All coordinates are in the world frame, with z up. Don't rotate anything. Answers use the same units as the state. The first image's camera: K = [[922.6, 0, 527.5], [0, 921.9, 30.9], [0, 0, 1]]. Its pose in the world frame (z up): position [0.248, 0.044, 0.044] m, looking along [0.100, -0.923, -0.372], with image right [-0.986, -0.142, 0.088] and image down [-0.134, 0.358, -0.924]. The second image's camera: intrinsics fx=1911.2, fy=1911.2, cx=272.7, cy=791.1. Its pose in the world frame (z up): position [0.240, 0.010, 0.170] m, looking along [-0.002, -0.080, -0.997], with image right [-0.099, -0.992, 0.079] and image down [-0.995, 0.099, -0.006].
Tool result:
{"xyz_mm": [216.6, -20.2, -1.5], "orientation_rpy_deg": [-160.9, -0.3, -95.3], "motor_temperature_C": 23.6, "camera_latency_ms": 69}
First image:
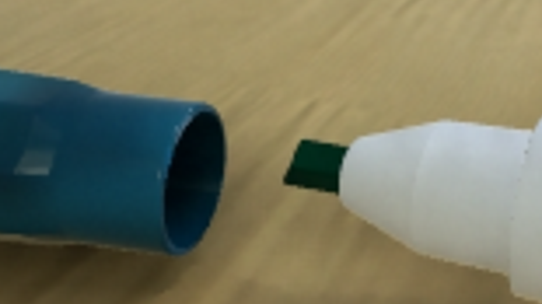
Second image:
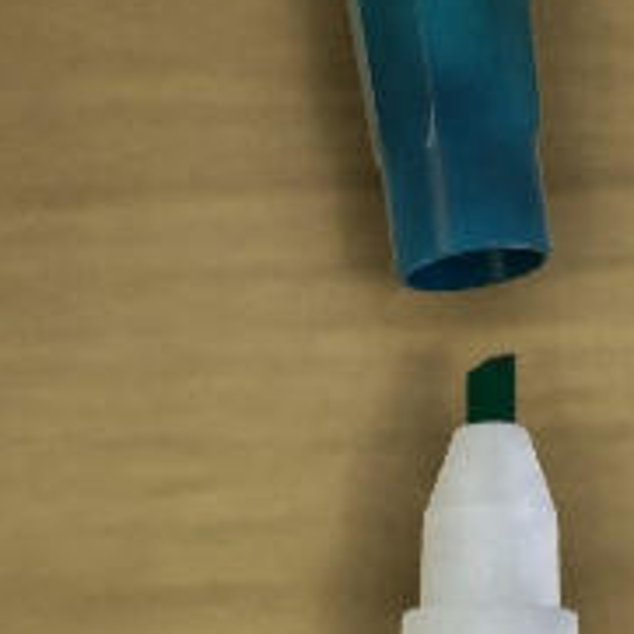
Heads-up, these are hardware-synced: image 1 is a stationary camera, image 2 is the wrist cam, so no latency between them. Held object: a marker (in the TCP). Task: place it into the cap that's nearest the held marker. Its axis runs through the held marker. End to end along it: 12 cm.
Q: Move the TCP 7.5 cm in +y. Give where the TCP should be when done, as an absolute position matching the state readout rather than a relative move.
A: [216.6, 54.8, -1.5]
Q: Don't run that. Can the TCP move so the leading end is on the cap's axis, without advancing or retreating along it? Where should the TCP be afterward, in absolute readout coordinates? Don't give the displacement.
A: [216.6, -19.9, -4.1]
